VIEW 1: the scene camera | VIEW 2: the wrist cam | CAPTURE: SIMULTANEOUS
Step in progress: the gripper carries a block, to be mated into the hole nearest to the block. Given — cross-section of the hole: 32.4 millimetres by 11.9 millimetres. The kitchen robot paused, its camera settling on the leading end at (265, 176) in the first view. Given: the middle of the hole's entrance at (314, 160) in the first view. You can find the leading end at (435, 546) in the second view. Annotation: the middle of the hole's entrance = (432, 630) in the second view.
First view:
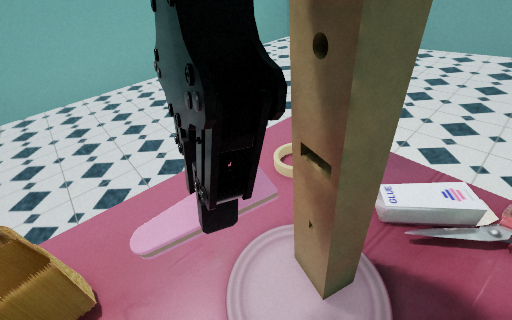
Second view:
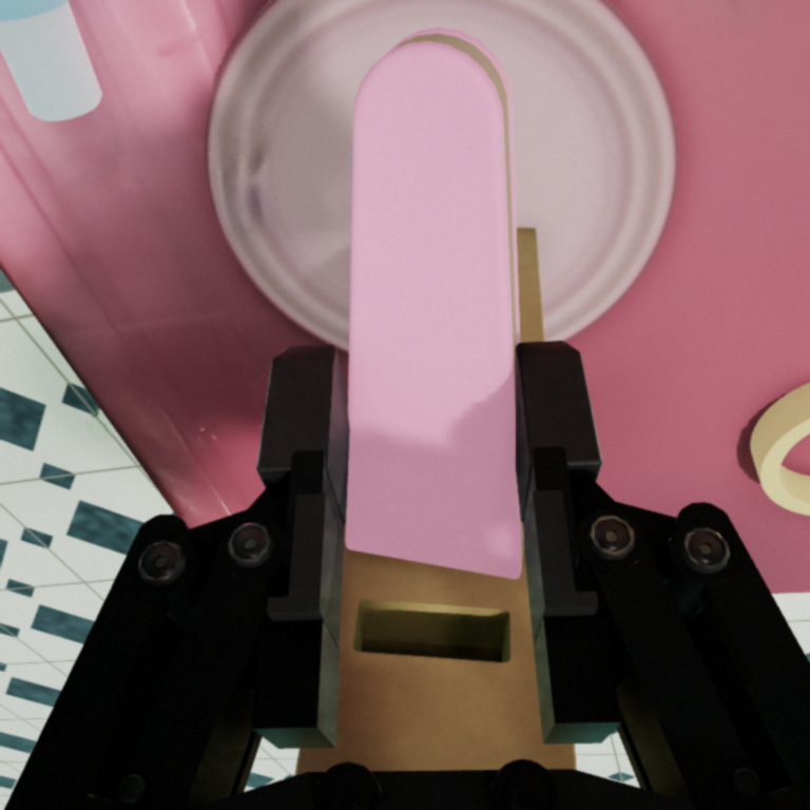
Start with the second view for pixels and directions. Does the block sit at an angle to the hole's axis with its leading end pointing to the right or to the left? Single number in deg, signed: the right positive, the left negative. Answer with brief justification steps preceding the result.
Leading end at (435, 546)
50 mm back along its center line: (438, 289)
If it were straight, that would be at (447, 319)
The difference has a component of 10.5 px to the left
At about 7.82 px/mm, that's 10.5 / 7.82 = 1.3 mm
Its rear end leans asin(1.3 / 50) = 1° that way, so its leading end points to the right
Answer: 1
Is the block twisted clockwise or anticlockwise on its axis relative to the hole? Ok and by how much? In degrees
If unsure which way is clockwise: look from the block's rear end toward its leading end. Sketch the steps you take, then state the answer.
Across its leading end, its midline runs from (352, 531) to (523, 561)
Matched to the hole, that would run from (349, 541) to (523, 550)
So it's rolled about 10° clockwise
Answer: Clockwise, 10°
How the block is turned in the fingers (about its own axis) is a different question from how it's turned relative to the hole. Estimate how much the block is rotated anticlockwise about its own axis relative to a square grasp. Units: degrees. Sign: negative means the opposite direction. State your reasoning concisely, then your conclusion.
Across its leading end, its midline runs from (352, 531) to (523, 561)
Square in the fingers, that would run from (349, 546) to (523, 545)
So it's rolled about 14° clockwise
Answer: -14
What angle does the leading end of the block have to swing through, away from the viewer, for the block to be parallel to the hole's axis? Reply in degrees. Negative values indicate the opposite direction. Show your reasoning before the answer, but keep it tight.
Leading end at (435, 546)
50 mm back along its center line: (438, 289)
If it were straight, that would be at (447, 319)
The difference has a component of 33.0 px away from the viewer
At about 4.84 px/mm, that's 33.0 / 4.84 = 6.8 mm
Its rear end leans asin(6.8 / 50) = 8° that way, so its leading end points toward the viewer
Answer: 8
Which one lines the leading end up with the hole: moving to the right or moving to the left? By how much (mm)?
Right, 0.2 mm
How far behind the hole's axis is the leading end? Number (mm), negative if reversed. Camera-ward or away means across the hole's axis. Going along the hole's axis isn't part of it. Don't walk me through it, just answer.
-3.2
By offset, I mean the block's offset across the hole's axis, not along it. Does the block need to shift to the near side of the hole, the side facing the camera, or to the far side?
far
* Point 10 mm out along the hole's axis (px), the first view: (301, 165)
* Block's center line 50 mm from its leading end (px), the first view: (187, 218)
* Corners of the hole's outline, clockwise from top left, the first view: (300, 141), (331, 166), (330, 181), (300, 155)
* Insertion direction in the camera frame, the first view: [0.90, -0.33, 0.28]
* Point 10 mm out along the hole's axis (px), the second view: (433, 605)
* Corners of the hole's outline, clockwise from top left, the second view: (359, 599), (509, 609), (510, 663), (352, 650)
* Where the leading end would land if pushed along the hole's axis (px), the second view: (431, 644)
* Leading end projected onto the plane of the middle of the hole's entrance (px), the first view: (314, 156)
